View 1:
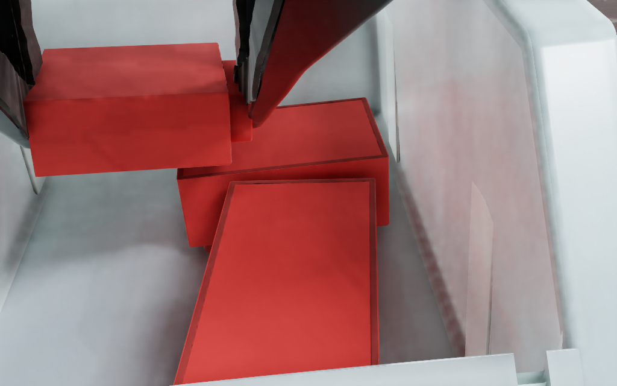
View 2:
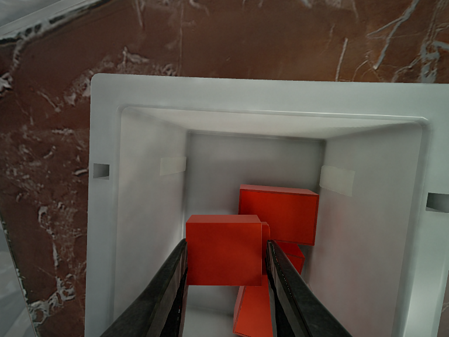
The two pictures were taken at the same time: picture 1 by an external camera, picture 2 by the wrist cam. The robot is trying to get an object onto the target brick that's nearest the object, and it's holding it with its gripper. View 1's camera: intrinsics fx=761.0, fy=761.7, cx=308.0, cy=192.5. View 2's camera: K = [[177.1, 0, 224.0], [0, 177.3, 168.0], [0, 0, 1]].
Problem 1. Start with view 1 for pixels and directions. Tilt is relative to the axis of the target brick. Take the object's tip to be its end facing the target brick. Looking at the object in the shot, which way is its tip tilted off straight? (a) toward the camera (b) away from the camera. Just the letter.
a

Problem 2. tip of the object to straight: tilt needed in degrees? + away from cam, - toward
+3.1°

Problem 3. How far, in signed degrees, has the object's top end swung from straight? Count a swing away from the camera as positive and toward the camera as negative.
+3.1°

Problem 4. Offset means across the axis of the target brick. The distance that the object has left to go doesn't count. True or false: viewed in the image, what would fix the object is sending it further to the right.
True

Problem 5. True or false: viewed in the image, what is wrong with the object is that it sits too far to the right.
False

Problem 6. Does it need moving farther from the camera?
Yes.

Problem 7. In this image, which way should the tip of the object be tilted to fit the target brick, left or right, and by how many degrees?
Right, 5.0 degrees

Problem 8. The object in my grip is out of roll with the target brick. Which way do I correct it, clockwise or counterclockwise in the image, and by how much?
Clockwise, by 3.8°.

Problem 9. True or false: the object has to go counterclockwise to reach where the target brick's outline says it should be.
False.

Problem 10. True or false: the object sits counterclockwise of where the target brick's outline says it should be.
True.
